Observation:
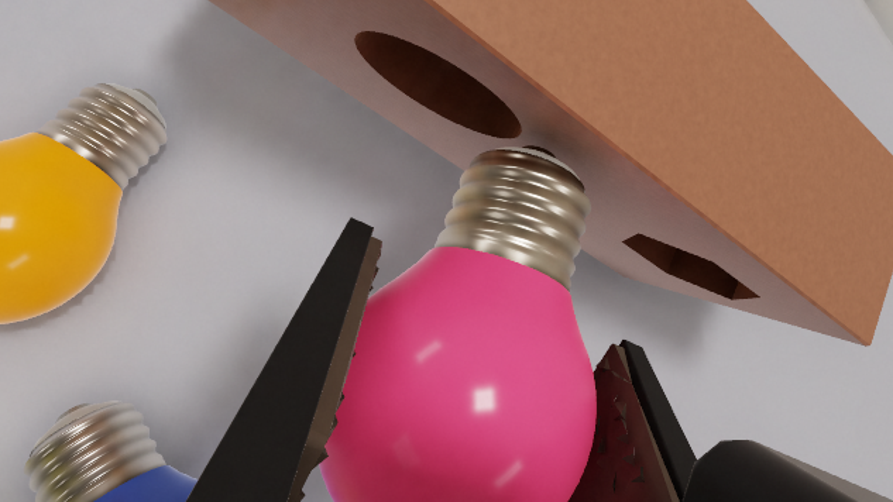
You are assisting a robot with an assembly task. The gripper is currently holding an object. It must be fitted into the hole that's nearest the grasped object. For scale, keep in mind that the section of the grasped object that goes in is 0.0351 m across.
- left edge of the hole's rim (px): (354, 41)
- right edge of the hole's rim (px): (520, 135)
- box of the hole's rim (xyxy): [354, 31, 521, 138]
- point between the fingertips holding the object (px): (468, 350)
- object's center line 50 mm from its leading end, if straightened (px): (403, 408)
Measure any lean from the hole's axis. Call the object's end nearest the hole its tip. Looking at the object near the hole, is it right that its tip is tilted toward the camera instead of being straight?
No
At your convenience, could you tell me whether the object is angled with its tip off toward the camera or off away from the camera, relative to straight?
Away
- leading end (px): (539, 152)
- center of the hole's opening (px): (437, 88)
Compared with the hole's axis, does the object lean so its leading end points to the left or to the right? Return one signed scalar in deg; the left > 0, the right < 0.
+8.2
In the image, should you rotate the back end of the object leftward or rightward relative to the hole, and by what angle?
Leftward, 8.2°
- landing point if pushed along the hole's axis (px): (544, 143)
